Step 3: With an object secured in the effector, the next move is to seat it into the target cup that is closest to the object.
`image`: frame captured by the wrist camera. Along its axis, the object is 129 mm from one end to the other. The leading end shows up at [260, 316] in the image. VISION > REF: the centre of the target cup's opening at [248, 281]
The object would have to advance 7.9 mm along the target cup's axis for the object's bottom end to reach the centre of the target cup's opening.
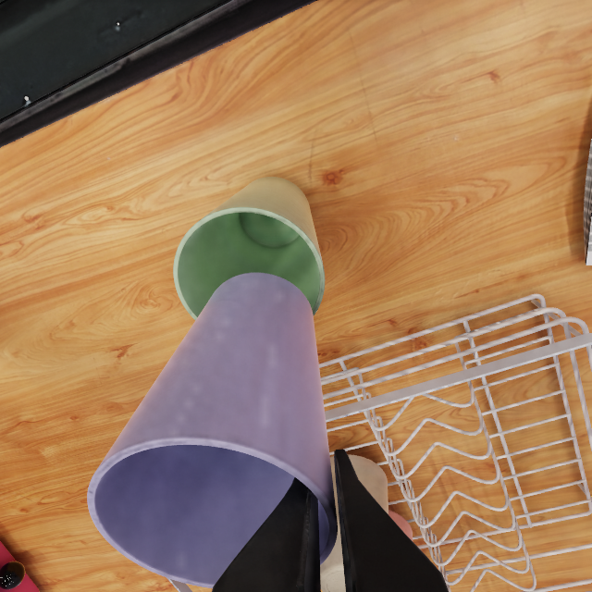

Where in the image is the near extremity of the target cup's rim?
[268, 215]
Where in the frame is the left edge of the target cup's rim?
[178, 259]
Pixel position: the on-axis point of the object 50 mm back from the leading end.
[247, 374]
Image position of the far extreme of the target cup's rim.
[231, 338]
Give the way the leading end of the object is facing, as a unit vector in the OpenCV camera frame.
[0.07, -0.53, 0.84]
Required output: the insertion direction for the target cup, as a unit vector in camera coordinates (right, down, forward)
[0.07, -0.46, 0.89]
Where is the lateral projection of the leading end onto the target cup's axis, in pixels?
[246, 287]
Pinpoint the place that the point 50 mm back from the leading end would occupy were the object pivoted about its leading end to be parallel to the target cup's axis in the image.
[247, 367]
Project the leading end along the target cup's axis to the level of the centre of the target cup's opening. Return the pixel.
[262, 309]
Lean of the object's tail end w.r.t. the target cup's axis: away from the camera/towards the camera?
away
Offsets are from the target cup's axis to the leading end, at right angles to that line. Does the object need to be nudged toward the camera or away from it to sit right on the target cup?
Toward it
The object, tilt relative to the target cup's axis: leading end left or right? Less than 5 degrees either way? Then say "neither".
neither
